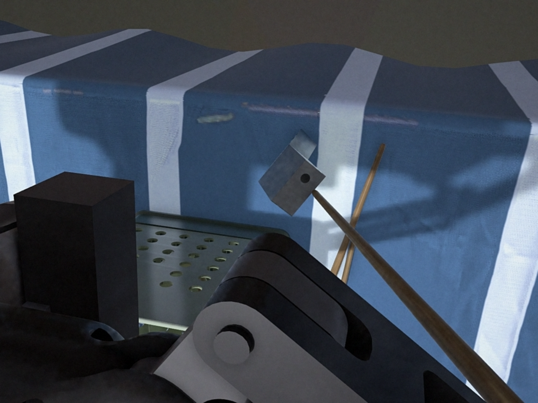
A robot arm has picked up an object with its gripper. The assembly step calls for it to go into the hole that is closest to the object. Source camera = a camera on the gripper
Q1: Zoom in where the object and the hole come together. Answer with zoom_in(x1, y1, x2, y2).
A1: zoom_in(270, 130, 370, 230)
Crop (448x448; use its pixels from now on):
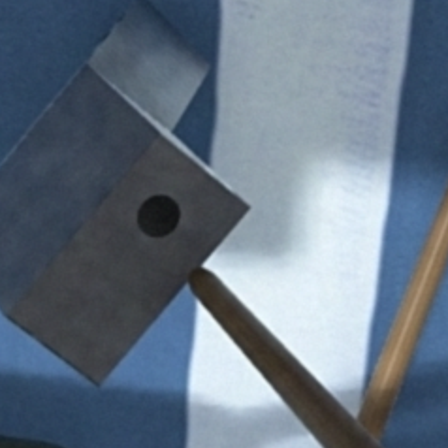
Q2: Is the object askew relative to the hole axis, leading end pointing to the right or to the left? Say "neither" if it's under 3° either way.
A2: neither
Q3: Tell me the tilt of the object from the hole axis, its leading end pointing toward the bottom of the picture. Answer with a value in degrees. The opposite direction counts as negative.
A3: 0
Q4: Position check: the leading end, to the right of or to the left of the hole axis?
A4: right
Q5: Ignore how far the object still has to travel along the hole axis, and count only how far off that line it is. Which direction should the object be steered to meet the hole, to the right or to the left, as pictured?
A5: It should be steered to the left.
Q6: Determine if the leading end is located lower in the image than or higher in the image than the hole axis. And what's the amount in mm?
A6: lower, 8.2 mm
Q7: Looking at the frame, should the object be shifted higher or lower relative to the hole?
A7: Higher
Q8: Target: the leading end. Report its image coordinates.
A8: (197, 276)
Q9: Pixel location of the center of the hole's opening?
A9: (158, 216)
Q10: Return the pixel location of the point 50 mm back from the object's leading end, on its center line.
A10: (328, 421)
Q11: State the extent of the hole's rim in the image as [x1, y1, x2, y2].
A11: [136, 194, 180, 237]
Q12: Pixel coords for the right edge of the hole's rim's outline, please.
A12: (180, 214)
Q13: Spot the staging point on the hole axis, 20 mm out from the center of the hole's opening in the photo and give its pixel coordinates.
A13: (204, 264)
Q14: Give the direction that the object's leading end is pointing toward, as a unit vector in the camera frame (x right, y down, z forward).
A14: [-0.22, -0.34, 0.91]
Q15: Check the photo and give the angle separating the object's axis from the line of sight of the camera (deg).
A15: 26°
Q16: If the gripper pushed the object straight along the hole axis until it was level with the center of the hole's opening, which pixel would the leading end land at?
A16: (193, 272)
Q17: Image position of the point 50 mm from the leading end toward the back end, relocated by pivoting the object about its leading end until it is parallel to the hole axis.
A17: (329, 419)
